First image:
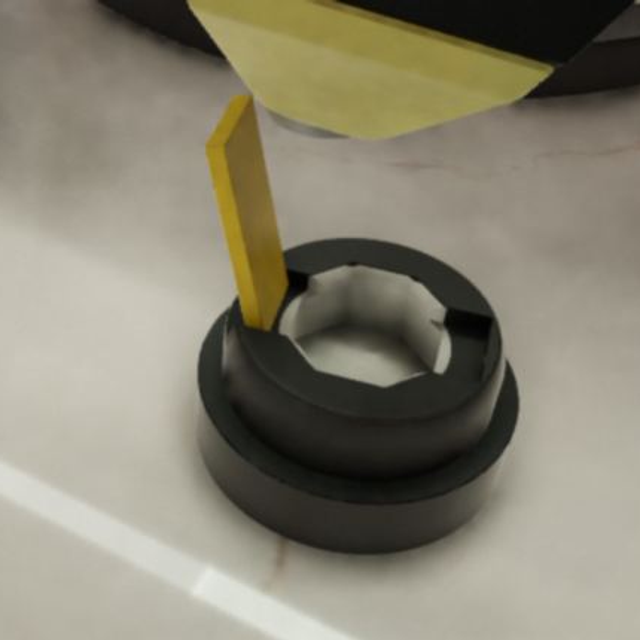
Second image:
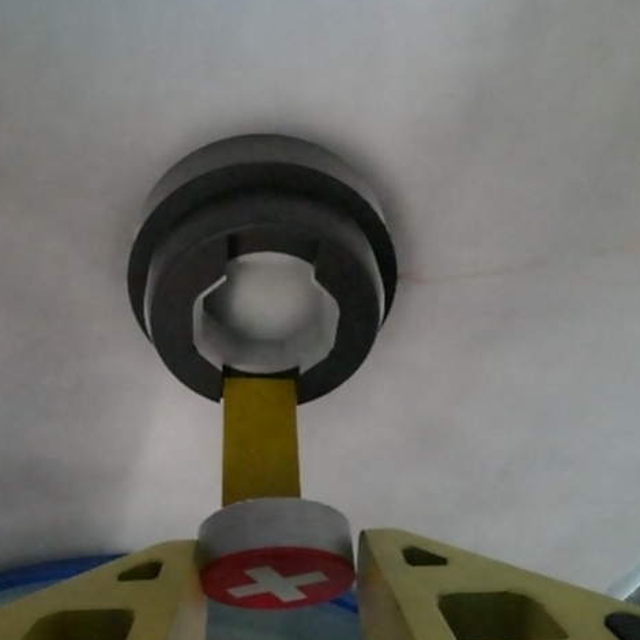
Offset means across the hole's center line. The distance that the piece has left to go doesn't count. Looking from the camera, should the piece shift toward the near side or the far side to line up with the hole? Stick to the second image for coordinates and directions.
Near side

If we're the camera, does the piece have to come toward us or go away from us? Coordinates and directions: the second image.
toward us

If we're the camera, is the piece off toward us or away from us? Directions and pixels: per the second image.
away from us

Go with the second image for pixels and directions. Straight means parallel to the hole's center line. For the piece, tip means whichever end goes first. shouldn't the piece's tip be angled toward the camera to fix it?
no

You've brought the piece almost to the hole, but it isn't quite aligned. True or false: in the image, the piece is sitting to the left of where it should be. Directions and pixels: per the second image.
True

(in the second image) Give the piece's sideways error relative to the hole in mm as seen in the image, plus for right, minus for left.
-1 mm

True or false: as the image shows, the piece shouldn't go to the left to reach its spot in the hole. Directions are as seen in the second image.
True
